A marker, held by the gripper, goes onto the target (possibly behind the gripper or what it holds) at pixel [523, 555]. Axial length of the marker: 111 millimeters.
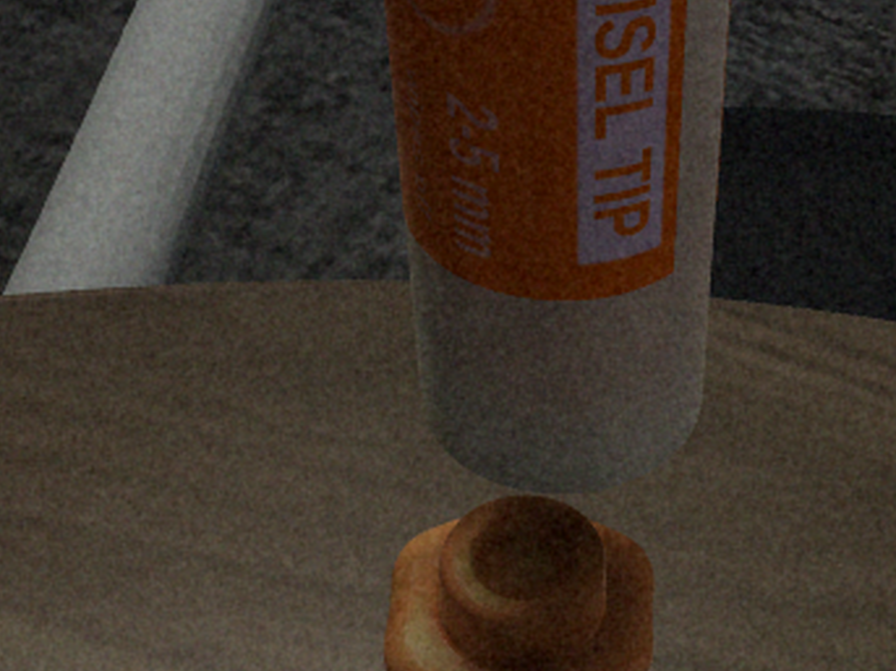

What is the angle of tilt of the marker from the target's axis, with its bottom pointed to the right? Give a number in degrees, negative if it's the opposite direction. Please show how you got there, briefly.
Bottom at (564, 394)
20 mm back along its center line: (561, 148)
If it were straight, that would be at (572, 168)
The difference has a component of 11.7 px to the left
At about 18.25 px/mm, that's 11.7 / 18.25 = 0.6 mm
Its top leans asin(0.6 / 20) = 2° that way, so its bottom points to the right
So: 2
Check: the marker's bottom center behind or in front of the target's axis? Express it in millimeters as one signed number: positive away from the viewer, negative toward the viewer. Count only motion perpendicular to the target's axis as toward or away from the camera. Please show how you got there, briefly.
Bottom at (564, 394), target at (523, 555)
Gap along the axis ≈ 11.2 mm
Pushed straight on, it lands at (560, 496)
Its miss has a component of 58.7 px away from the viewer
Scale that way ≈ 12.03 px/mm
Offset = 58.7 / 12.03 = 4.9 mm
So: 4.9
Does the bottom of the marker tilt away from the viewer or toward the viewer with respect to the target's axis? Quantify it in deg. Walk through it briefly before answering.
If it were straight, the marker would be seen about 39° from end-on
It's seen about 44° from end-on
Its top leans 44 - 39 = 5° away from the viewer, so its bottom points toward the viewer
So: toward, 5°
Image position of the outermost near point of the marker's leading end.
(562, 497)
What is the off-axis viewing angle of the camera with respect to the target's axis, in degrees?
34°
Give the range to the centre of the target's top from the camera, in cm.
12.4 cm
